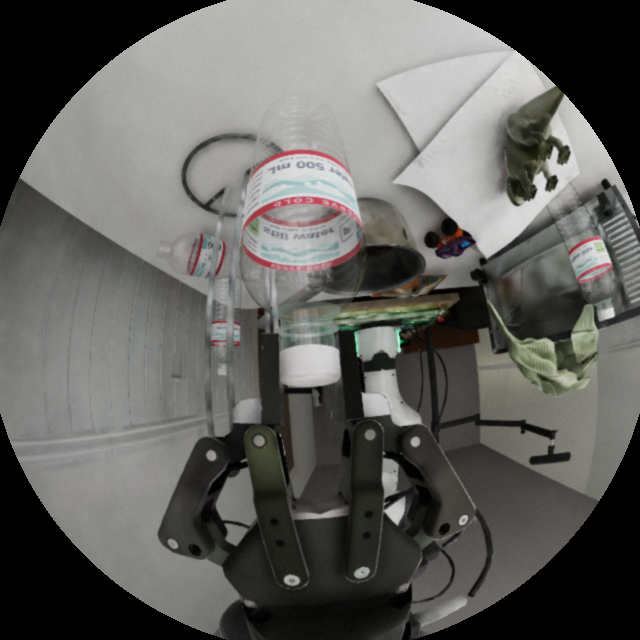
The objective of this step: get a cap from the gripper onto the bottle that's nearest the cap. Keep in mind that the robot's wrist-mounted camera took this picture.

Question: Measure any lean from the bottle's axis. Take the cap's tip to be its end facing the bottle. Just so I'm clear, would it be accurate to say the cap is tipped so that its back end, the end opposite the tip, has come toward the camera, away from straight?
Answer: Yes
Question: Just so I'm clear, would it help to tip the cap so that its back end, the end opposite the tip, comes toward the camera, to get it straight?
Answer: No
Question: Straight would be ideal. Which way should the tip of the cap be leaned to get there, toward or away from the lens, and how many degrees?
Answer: Toward the lens, 14°
